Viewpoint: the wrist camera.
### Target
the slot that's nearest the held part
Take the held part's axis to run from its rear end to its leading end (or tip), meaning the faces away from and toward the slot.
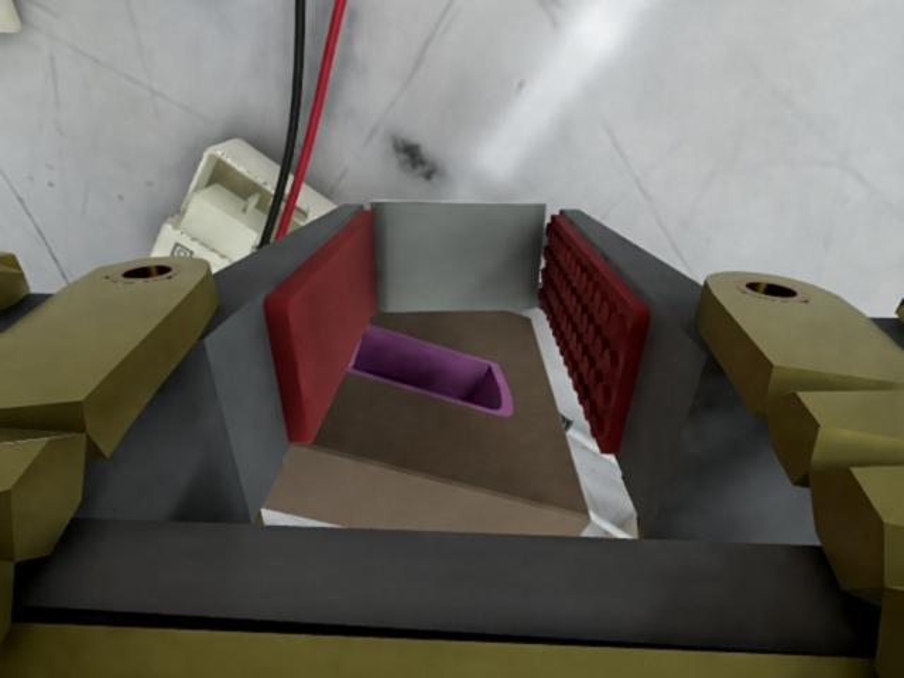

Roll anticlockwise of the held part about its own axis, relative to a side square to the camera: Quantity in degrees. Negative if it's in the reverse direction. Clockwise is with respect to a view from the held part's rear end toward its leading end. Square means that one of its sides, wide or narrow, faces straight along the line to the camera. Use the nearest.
8
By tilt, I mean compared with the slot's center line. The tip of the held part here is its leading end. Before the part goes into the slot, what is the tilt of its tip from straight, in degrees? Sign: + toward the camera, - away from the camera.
+8°
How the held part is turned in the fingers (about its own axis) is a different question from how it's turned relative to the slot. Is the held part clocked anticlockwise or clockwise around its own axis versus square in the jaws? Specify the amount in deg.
anticlockwise, 9 degrees
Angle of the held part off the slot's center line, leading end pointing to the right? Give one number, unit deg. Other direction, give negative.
20
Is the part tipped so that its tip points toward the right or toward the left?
Its tip points toward the right.
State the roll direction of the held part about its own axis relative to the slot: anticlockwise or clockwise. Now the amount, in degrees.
anticlockwise, 6 degrees
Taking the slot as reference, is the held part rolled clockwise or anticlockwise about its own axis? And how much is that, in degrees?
anticlockwise, 6 degrees
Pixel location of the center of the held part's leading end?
(454, 301)
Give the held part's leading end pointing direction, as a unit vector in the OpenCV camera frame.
[-0.02, 0.93, 0.36]
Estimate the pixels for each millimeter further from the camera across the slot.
2.0
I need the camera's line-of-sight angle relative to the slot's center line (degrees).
56 degrees
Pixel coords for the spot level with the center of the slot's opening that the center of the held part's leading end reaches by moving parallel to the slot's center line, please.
(427, 367)
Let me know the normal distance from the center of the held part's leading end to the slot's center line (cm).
0.1 cm
